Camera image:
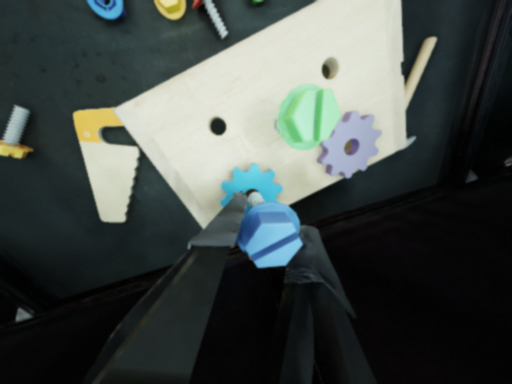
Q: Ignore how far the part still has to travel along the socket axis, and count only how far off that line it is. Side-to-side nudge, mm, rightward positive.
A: -1.7 mm
